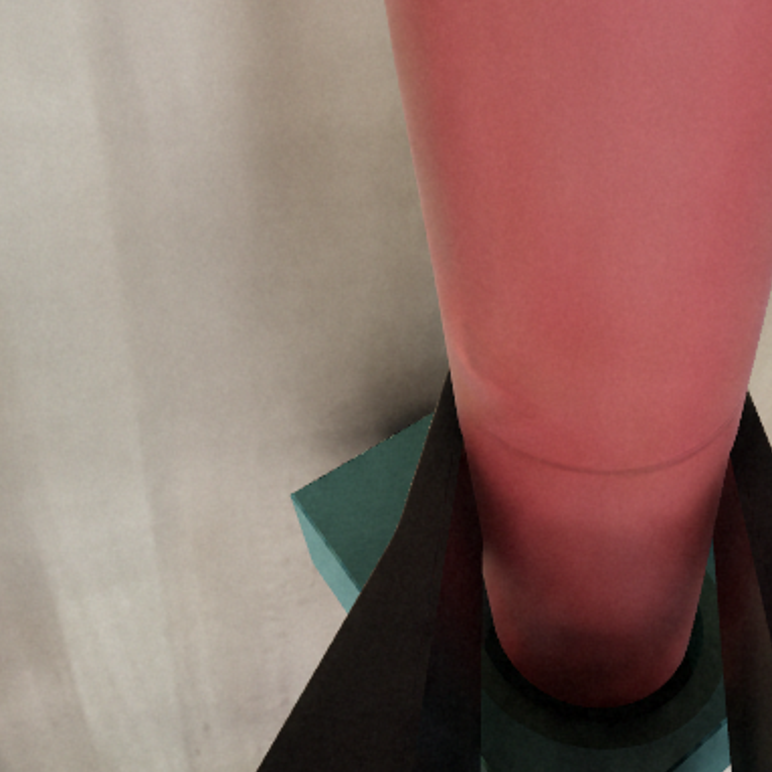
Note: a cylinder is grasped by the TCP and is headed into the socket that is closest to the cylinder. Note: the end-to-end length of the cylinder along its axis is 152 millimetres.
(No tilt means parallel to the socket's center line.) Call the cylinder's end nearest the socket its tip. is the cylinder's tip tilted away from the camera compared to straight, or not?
yes

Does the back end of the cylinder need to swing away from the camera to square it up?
Yes
